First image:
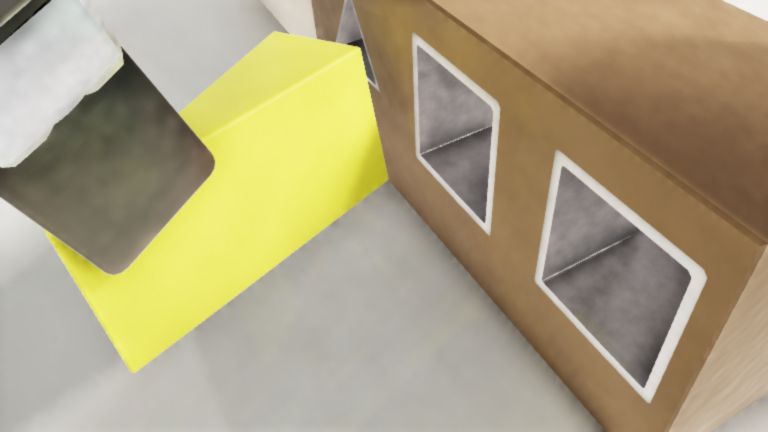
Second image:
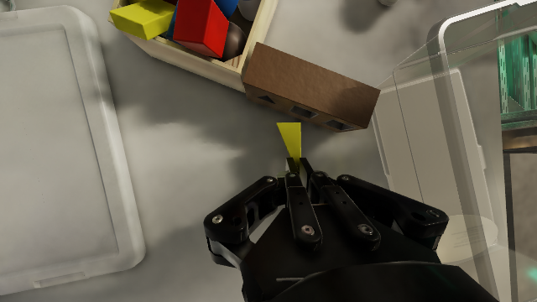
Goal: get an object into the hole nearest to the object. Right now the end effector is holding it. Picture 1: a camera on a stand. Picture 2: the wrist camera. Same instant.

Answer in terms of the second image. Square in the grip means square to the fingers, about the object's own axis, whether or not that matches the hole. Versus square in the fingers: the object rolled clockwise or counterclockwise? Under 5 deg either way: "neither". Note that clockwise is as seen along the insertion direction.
Counterclockwise
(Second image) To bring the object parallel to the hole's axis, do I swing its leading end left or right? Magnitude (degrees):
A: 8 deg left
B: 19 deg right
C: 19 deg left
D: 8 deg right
B
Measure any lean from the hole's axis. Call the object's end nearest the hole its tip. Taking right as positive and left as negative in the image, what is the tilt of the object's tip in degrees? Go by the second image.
-19°
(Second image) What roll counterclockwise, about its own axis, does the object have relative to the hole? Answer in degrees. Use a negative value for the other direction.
12
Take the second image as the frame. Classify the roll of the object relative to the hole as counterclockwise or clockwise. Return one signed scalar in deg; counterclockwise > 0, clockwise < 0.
12
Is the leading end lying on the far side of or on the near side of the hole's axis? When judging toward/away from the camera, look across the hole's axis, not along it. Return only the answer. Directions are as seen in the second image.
Near side
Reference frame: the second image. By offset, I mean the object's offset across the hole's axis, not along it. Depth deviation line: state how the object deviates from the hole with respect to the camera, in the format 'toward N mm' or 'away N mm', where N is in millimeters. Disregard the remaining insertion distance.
toward 10.4 mm
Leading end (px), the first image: (332, 105)
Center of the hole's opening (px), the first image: (451, 135)
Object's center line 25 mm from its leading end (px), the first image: (233, 165)
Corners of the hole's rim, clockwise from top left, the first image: (416, 44), (493, 107), (485, 224), (419, 156)
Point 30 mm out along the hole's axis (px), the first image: (321, 188)
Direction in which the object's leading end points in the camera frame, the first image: [0.67, -0.52, 0.52]
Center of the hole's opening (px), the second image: (302, 112)
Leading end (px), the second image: (288, 124)
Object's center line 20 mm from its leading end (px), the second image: (288, 142)
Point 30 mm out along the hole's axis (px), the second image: (294, 136)
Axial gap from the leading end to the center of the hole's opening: 20.7 mm
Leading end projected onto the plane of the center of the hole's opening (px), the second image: (294, 107)
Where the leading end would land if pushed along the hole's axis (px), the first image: (420, 73)
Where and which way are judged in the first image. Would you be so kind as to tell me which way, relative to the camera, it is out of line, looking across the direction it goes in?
Away from the camera
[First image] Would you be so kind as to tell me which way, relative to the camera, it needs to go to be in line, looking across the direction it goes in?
Toward the camera
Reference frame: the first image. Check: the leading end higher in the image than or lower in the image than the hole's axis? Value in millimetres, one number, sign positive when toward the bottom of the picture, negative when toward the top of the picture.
-14.4
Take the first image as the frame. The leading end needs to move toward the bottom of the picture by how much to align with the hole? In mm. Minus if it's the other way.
14.4
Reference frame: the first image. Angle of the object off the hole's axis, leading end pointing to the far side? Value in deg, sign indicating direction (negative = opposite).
16
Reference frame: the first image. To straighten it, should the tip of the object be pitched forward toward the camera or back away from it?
The tip should be pitched forward toward the camera.
